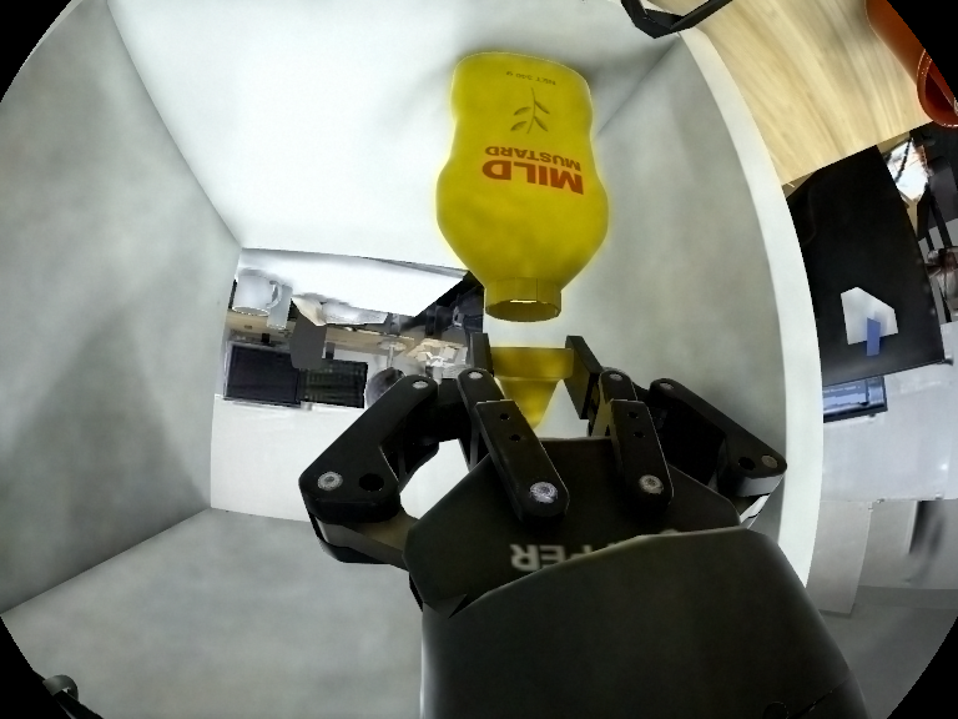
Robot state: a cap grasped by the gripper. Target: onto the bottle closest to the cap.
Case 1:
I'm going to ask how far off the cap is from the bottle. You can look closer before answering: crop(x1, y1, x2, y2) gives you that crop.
crop(430, 280, 620, 470)
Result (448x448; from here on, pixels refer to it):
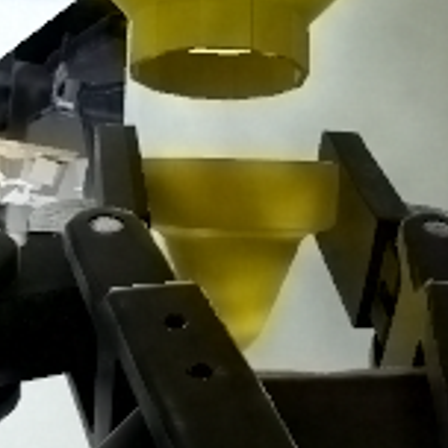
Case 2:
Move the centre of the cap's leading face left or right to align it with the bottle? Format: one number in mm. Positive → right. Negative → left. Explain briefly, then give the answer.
Leading end at (234, 160), bottle at (218, 76)
Gap along the axis ≈ 14.0 mm
Pushed straight on, it lands at (235, 88)
Its miss has a component of 17.1 px right
Scale that way ≈ 5.46 px/mm
Offset = 17.1 / 5.46 = 3.1 mm
=> -3.1
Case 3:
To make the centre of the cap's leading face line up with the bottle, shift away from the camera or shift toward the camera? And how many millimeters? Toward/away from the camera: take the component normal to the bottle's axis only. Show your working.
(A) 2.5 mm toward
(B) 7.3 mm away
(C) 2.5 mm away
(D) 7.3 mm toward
Leading end at (234, 160), bottle at (218, 76)
Gap along the axis ≈ 14.0 mm
Pushed straight on, it lands at (235, 88)
Its miss has a component of 11.7 px away from the camera
Scale that way ≈ 1.61 px/mm
Offset = 11.7 / 1.61 = 7.3 mm
=> D
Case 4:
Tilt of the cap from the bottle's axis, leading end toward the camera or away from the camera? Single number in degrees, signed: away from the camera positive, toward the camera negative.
-11
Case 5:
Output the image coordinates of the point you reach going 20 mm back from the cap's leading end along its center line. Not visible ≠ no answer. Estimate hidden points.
(230, 269)
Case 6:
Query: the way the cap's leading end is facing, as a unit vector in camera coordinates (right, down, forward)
[0.03, -1.00, -0.01]
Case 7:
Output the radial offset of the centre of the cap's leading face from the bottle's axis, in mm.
7.9
